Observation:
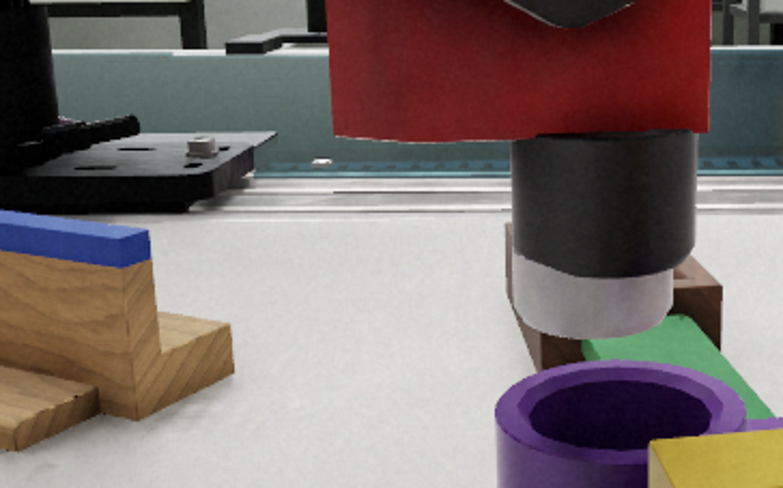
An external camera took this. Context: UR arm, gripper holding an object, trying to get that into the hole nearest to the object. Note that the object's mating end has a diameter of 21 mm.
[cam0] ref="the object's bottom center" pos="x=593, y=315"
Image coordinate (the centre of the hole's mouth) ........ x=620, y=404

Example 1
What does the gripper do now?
Shift the object 3.6 mm right. Then push it straight in.
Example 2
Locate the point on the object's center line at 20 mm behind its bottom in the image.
x=592, y=167
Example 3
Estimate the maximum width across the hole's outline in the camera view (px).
195
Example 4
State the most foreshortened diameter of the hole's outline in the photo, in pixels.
79
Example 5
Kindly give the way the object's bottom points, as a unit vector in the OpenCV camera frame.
[0.01, 0.97, 0.23]
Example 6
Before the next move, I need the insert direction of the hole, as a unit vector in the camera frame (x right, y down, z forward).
[0.01, 0.98, 0.22]
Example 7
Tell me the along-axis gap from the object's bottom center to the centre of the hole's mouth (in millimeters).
13.0
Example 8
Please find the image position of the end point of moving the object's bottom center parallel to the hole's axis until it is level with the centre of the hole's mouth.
x=593, y=406
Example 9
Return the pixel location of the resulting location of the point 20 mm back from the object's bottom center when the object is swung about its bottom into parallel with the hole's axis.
x=591, y=167
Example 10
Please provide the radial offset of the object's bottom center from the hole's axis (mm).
3.7
